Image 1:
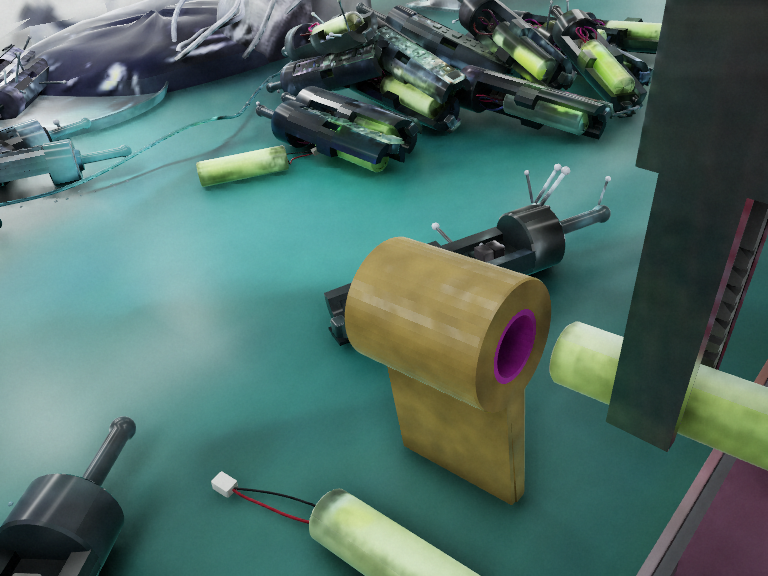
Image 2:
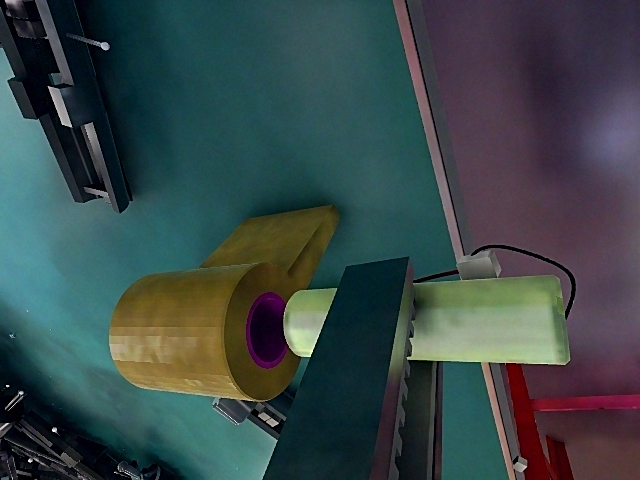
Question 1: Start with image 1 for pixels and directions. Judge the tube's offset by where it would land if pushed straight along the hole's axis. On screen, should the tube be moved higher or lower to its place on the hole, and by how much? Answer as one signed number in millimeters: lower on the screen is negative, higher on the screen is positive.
-3.0 mm

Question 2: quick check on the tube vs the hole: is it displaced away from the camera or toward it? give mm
away from the camera, 1.6 mm

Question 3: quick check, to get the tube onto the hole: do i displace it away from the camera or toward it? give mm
toward the camera, 1.6 mm

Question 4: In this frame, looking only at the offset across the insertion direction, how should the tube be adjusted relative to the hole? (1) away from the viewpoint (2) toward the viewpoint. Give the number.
2
